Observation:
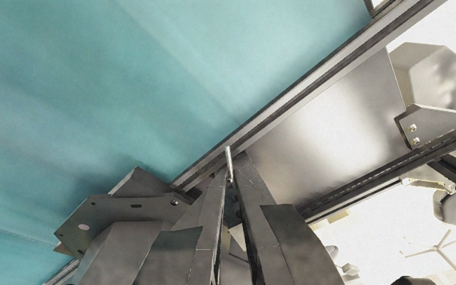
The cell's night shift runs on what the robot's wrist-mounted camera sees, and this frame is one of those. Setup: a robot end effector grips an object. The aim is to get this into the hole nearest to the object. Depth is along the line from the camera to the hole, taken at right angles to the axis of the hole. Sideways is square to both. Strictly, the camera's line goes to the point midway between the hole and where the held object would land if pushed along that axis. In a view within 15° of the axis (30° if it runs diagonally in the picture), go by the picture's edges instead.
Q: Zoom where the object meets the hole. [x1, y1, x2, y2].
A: [180, 130, 280, 230]
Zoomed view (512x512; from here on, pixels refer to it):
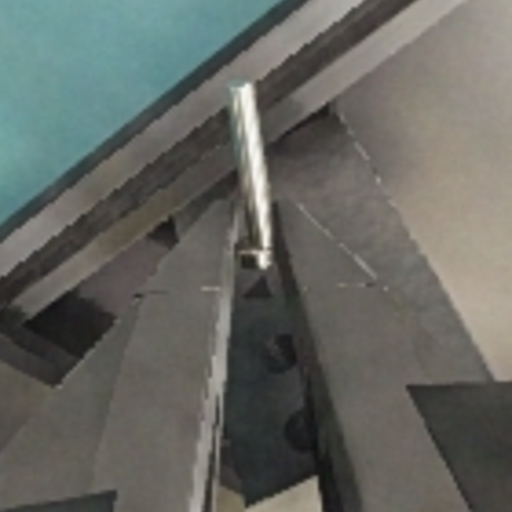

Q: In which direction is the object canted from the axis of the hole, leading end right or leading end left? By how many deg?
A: 19° left

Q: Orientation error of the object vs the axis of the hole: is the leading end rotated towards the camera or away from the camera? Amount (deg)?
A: 15° towards

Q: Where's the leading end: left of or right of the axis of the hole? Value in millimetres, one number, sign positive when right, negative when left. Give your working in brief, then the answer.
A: Leading end at (257,259), hole at (280,353)
Gap along the axis ≈ 21.8 mm
Pushed straight in, it lands at (305,343)
Its miss has a component of 26.5 px right
Scale that way ≈ 6.1 px/mm
Offset = 26.5 / 6.1 = 4.3 mm
=> 4.3

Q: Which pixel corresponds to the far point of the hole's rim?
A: (272,338)

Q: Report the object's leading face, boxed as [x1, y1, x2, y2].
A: [235, 249, 279, 270]

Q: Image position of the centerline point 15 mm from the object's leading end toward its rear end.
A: (243,168)

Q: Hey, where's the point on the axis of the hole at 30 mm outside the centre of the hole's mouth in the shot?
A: (209,235)

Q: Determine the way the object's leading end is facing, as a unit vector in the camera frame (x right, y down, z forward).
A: [0.14, 0.96, 0.25]

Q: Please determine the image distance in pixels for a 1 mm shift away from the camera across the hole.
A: 4.8

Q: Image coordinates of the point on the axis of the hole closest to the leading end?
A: (230,270)
